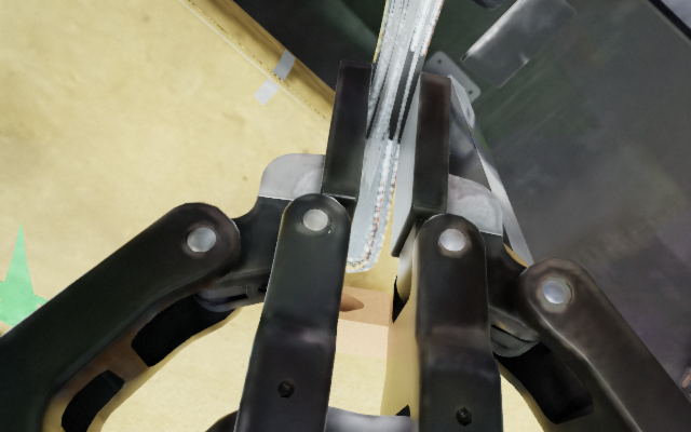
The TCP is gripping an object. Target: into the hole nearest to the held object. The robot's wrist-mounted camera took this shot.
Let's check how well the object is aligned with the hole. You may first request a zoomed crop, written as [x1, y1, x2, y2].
[190, 100, 510, 420]
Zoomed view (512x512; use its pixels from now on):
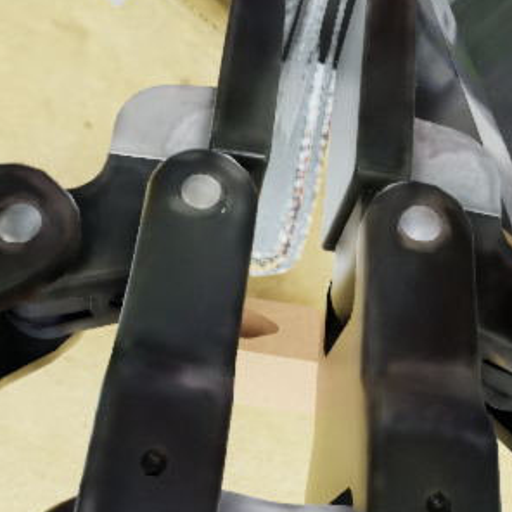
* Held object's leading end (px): (244, 271)
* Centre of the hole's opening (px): (236, 321)
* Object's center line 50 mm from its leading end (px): (289, 107)
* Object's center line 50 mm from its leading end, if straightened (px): (290, 106)
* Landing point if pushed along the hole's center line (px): (225, 343)
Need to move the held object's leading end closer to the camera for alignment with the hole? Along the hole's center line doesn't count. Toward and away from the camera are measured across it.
No
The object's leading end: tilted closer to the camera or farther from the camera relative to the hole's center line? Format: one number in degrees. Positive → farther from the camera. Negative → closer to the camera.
0
